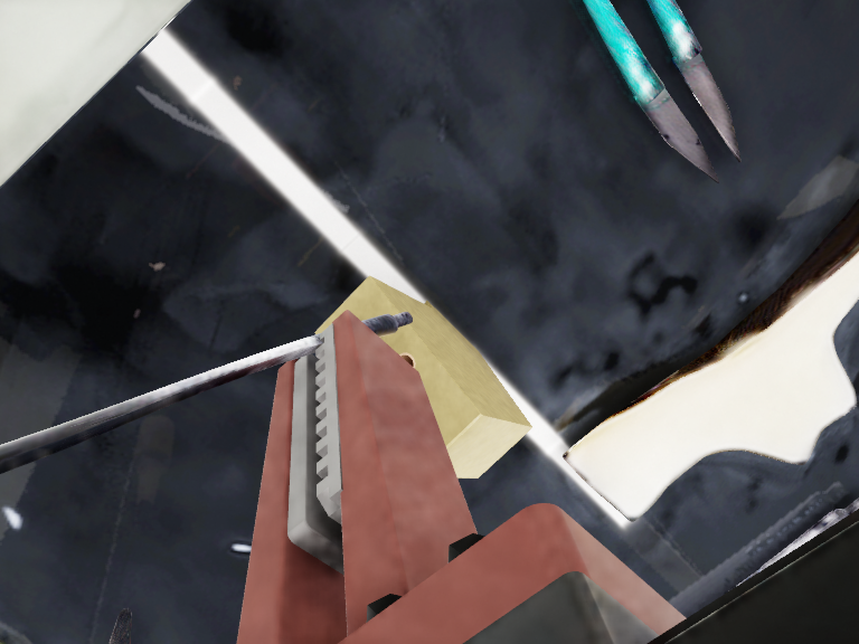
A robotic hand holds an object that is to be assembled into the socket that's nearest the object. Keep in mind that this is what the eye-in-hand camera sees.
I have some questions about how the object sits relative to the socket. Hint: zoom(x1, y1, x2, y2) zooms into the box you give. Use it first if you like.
zoom(310, 230, 510, 430)
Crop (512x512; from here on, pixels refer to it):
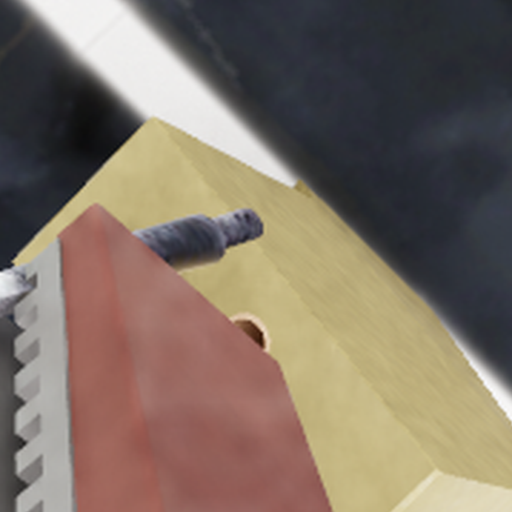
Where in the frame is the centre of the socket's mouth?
(240, 348)
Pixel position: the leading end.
(251, 222)
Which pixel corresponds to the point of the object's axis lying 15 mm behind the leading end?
(177, 248)
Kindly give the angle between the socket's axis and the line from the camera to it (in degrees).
30°
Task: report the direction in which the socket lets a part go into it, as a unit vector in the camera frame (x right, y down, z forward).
[0.44, 0.21, 0.87]
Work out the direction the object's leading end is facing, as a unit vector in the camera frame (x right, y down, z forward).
[0.37, -0.14, 0.92]
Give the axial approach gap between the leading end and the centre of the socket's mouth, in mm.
5.4 mm
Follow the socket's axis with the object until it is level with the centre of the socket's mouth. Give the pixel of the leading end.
(279, 235)
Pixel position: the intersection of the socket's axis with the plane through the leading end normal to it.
(210, 339)
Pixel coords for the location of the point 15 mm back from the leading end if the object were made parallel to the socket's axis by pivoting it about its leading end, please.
(164, 182)
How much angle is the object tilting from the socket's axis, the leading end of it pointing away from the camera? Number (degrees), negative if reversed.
+11
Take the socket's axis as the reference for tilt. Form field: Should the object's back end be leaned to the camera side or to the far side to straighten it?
The back end should be leaned 11° to the far side.
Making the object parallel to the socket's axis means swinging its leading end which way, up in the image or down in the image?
down
